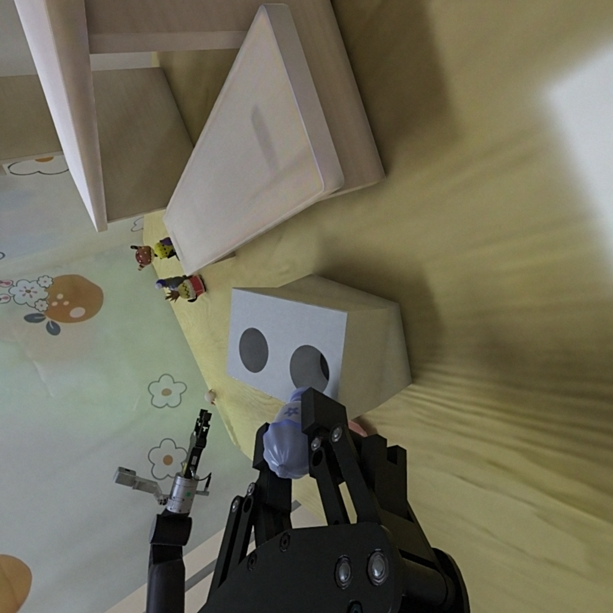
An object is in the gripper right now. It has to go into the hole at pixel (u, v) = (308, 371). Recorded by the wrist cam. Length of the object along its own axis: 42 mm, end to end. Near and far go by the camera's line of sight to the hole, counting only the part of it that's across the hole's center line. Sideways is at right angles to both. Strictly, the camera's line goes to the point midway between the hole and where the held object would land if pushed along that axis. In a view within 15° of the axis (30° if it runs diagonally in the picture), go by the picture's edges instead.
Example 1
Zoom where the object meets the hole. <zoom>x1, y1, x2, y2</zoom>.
<zoom>190, 310, 400, 520</zoom>
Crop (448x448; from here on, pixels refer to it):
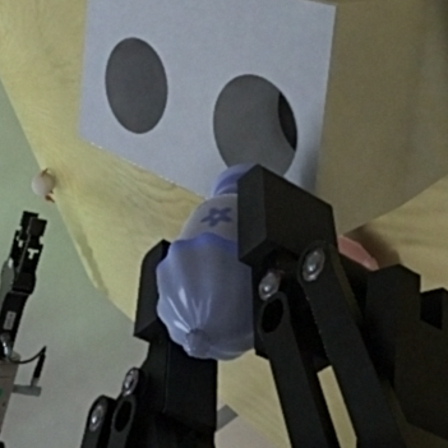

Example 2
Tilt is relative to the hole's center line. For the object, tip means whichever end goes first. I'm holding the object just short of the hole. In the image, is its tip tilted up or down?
Up

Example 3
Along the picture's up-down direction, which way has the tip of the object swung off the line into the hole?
Upward

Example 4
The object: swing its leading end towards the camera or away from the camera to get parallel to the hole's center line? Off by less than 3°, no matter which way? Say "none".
Towards

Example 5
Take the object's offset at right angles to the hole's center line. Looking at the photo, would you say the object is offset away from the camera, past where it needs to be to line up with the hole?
No

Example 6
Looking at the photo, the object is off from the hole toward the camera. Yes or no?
Yes
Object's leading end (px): [256, 201]
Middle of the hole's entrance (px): [253, 130]
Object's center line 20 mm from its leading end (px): [230, 263]
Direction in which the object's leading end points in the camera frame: [0.26, -0.35, 0.90]
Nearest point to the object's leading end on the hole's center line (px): [218, 139]
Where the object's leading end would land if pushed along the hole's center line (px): [290, 189]
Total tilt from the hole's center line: 30.9°
